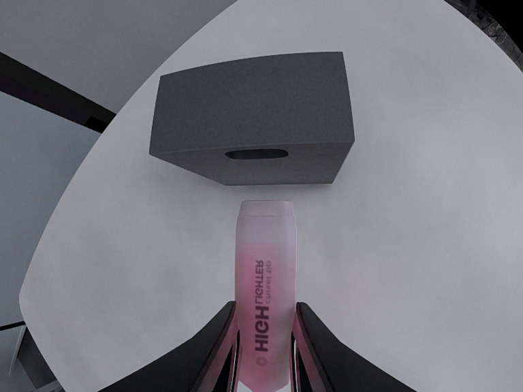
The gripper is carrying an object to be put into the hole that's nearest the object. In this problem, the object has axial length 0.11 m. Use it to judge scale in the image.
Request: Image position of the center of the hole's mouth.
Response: [256, 154]
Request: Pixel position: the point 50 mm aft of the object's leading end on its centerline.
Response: [264, 321]
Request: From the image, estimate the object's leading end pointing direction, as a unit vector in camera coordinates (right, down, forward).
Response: [0.01, -0.99, 0.11]
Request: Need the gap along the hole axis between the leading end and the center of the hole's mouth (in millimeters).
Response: 19.5 mm
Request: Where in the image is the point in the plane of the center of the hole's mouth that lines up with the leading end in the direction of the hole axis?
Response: [266, 153]
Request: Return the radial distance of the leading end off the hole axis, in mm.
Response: 4.5 mm
